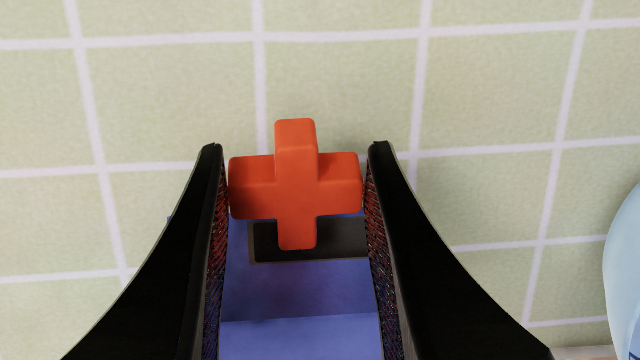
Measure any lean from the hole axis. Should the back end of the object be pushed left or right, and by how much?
Right, 2°
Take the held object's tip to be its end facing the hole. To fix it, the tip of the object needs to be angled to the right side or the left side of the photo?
It needs to be angled to the left side.
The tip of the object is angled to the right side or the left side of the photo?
It is angled to the right side.
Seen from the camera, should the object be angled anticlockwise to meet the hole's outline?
Yes
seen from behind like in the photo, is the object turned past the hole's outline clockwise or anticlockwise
clockwise
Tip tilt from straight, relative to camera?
8° toward the camera.
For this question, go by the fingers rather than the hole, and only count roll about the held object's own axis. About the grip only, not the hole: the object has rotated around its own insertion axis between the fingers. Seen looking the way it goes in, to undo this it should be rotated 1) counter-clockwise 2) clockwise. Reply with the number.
2
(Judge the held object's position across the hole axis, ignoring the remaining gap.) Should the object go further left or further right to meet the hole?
right
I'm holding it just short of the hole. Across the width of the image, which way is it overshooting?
To the left.
